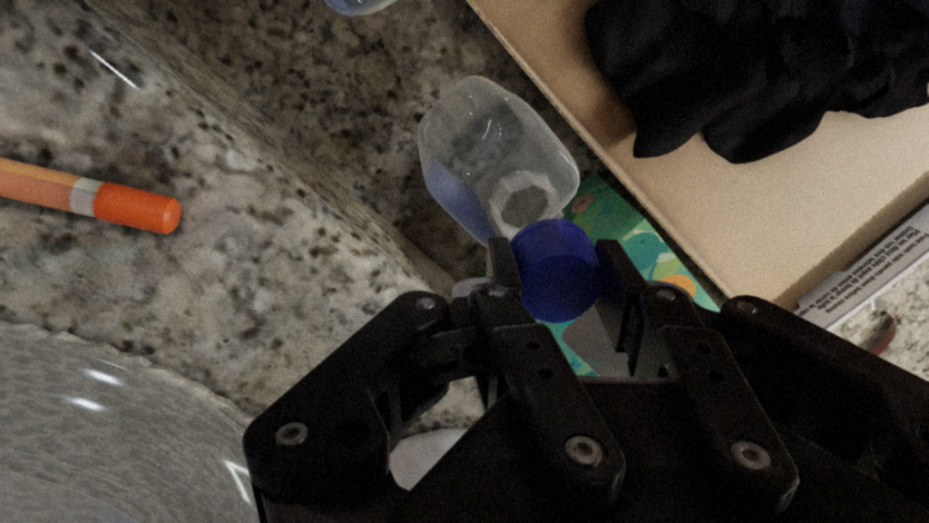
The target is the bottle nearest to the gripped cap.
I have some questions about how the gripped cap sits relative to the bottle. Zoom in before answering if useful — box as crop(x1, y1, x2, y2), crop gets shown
crop(430, 150, 640, 360)
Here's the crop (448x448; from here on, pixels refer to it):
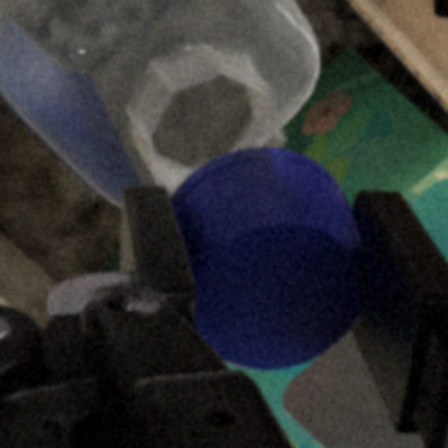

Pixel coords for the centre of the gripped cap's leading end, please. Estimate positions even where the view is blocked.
(253, 232)

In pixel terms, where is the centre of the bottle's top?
(214, 139)

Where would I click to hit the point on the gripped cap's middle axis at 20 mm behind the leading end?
(275, 294)

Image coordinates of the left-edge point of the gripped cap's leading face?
(157, 233)

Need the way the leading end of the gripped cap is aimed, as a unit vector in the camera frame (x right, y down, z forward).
[-0.02, -0.46, 0.89]

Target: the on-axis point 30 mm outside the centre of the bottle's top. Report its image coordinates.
(264, 203)

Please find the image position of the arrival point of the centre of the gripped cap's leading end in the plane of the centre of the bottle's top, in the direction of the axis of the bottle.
(225, 193)

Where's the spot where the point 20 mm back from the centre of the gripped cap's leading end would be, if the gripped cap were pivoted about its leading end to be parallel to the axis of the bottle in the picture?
(290, 287)

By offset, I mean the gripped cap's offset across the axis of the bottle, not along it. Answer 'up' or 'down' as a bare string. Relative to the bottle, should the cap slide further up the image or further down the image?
up

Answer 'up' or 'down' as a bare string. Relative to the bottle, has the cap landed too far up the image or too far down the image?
down

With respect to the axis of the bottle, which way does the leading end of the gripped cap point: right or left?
right

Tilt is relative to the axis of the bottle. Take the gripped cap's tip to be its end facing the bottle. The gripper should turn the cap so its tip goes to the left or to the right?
So the tip goes to the left.
